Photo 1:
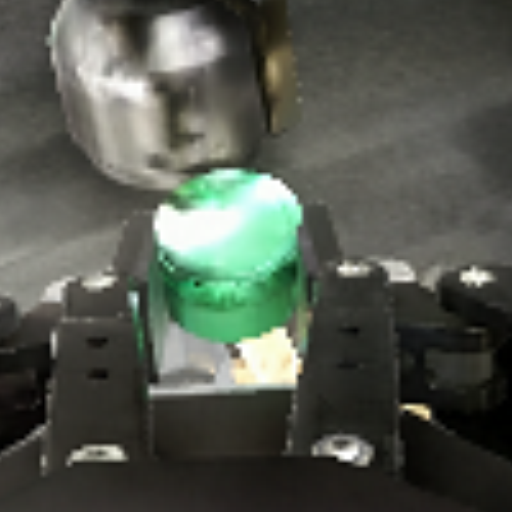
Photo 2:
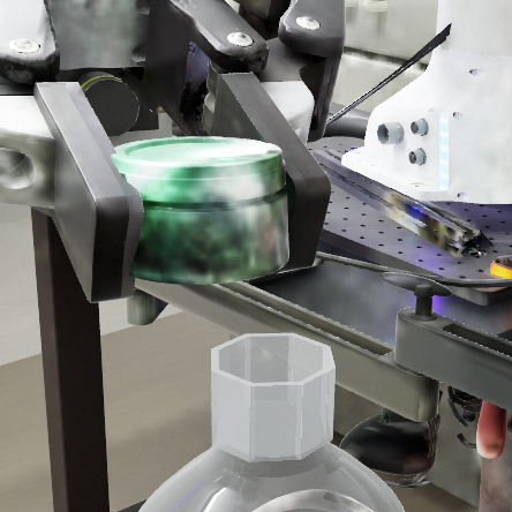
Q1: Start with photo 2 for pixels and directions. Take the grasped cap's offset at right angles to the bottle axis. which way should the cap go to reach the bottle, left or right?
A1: right
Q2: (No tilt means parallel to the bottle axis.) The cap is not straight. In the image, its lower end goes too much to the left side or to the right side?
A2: right
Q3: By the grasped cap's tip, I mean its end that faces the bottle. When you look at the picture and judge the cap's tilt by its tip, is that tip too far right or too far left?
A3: The tip is too far right.
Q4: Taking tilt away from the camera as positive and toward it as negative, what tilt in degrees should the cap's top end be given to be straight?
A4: -4°
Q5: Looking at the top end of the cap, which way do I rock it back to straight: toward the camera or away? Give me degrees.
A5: Toward the camera, 4°
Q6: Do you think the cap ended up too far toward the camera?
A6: Yes
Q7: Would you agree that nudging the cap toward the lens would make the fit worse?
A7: Yes
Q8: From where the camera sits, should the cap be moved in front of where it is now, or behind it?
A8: behind
